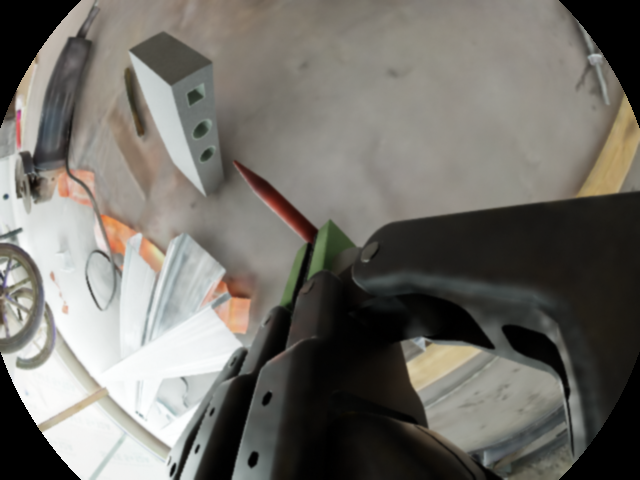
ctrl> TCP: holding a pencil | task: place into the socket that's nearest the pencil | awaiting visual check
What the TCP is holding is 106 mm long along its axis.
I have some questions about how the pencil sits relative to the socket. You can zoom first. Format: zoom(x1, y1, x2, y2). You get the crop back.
zoom(150, 50, 290, 190)
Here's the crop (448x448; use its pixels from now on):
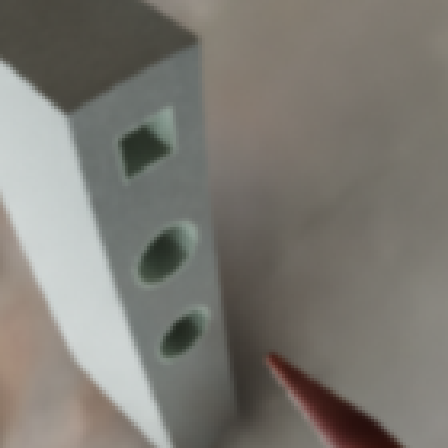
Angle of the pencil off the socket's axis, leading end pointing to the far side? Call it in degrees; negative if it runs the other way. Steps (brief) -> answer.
If it were straight, the pencil would be seen about 67° from end-on
It's seen about 67° from end-on
Its back end leans 67 - 67 = 0°
Answer: 0
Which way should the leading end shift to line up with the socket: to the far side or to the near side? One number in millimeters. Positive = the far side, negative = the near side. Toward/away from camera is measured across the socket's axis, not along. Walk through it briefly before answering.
Leading end at (267, 354), socket at (166, 254)
Gap along the axis ≈ 27.3 mm
Pushed straight in, it lands at (150, 244)
Its miss has a component of 18.7 px to the near side
Scale that way ≈ 3.58 px/mm
Offset = 18.7 / 3.58 = 5.2 mm
Answer: 5.2
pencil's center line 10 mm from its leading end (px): (317, 402)
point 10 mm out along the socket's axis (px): (205, 290)
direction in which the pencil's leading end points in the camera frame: [-0.72, -0.69, -0.10]
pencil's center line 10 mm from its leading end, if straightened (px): (317, 401)
